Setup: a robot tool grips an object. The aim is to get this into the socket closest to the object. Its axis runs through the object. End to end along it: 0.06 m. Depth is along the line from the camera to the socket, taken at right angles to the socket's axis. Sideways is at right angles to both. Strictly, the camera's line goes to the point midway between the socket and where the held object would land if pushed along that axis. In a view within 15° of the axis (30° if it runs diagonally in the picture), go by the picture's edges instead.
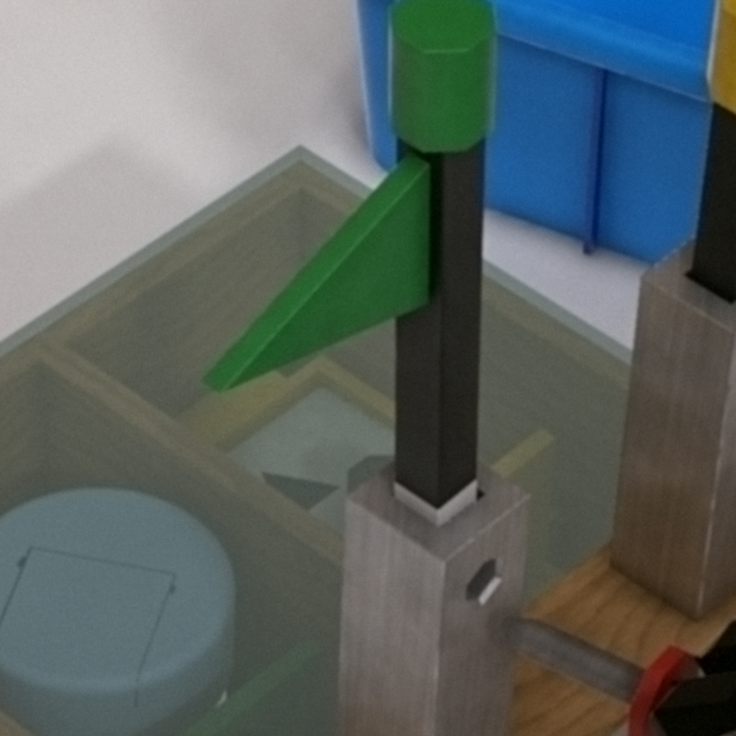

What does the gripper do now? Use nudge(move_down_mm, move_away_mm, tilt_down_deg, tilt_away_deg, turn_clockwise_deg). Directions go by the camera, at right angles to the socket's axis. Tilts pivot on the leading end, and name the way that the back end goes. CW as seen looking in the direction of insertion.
nudge(-3.6, -4.8, 9, -1, 0)
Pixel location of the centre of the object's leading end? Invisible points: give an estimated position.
(504, 625)
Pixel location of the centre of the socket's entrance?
(483, 582)
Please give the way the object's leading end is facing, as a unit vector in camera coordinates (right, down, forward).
[-0.83, -0.35, 0.43]
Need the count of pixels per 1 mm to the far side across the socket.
2.8
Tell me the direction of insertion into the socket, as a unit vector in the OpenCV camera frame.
[-0.75, -0.47, 0.46]
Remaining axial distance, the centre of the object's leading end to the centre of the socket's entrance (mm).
5 mm
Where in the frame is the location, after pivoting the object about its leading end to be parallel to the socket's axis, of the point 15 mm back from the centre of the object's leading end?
(579, 676)
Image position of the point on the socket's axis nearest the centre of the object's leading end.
(506, 598)
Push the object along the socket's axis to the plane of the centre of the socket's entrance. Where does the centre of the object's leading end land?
(481, 609)
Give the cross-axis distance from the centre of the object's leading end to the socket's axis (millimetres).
6
